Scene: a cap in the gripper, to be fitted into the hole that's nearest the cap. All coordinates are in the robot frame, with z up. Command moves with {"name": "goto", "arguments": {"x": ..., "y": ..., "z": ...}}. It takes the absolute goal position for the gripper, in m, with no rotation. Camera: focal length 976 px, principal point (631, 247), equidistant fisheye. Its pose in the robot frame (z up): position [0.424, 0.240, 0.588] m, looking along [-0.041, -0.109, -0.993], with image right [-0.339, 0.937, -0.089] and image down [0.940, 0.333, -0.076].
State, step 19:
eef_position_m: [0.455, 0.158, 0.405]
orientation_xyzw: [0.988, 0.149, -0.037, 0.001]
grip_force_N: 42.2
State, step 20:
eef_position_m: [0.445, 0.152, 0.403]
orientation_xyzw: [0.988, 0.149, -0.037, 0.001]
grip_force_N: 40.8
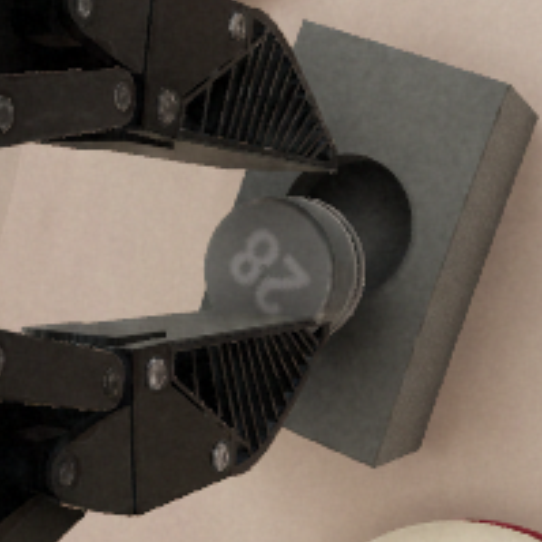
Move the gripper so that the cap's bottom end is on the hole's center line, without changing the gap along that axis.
{"name": "goto", "arguments": {"x": 0.433, "y": 0.154, "z": 0.403}}
